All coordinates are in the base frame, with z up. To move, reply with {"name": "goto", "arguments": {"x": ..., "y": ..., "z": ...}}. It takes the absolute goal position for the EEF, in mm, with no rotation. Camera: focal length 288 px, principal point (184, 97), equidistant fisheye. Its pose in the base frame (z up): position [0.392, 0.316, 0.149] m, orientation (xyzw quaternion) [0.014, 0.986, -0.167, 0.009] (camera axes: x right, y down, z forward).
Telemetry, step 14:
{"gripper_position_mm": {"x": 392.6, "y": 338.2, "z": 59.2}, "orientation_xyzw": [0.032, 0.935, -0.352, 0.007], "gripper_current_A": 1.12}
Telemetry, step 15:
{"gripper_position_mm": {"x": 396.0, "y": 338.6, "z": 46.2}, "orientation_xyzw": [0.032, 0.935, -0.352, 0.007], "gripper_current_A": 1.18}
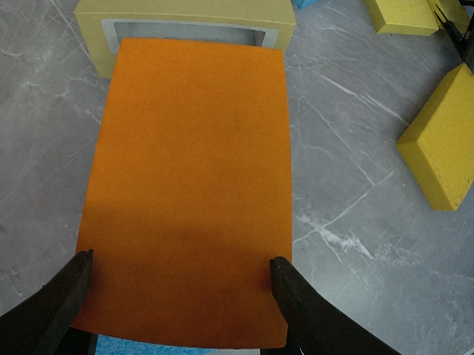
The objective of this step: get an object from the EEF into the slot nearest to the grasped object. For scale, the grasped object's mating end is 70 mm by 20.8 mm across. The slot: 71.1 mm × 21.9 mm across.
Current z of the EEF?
46.2
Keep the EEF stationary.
{"name": "goto", "arguments": {"x": 396.0, "y": 338.6, "z": 46.2}}
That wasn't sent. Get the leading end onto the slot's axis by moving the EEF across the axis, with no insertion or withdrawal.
{"name": "goto", "arguments": {"x": 402.8, "y": 338.3, "z": 44.2}}
